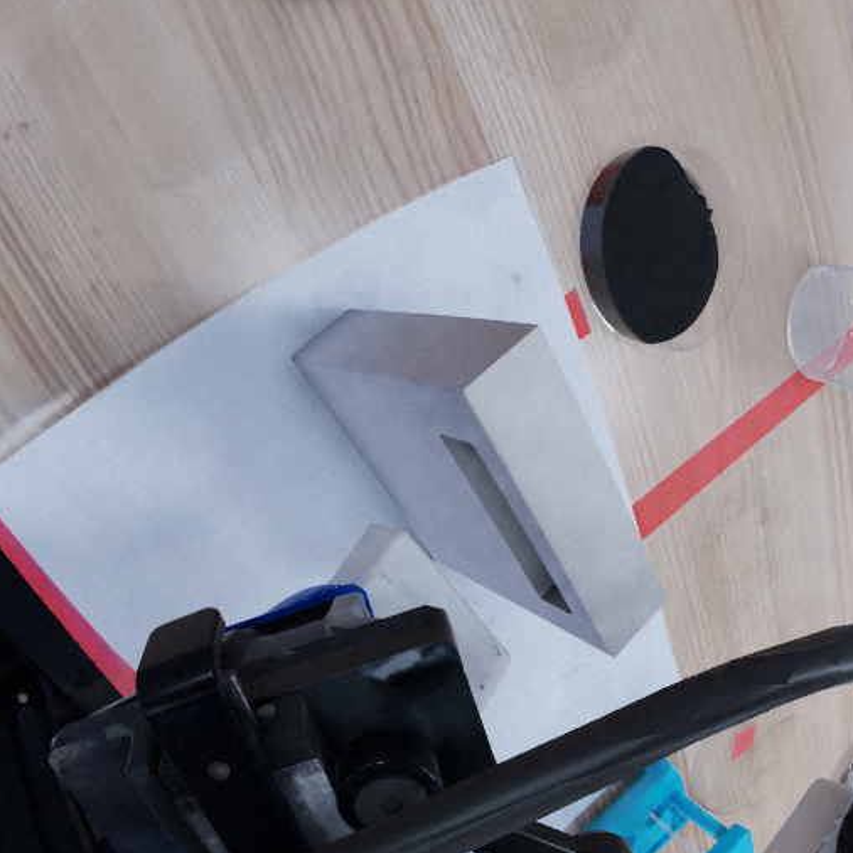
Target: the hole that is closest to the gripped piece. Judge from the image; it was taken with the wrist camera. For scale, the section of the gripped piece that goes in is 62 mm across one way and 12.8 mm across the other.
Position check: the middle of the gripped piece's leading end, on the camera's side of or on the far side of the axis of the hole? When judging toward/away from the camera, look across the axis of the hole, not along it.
far side
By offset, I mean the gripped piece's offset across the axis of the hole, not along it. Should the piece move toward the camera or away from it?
toward
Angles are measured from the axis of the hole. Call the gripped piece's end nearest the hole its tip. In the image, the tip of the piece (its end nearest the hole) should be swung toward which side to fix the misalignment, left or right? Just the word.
right
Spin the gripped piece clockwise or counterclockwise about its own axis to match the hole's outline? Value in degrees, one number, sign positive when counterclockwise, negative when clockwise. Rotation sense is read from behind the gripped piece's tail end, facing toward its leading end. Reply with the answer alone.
1
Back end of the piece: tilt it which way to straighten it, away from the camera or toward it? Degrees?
Away from the camera, 7°
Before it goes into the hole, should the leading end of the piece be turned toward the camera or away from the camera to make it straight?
toward
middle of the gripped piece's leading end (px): (450, 593)
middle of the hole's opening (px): (510, 530)
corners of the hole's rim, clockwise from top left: (437, 433), (473, 443), (574, 616), (540, 598)
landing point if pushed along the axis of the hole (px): (503, 540)
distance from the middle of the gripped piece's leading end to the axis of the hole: 11.4 mm
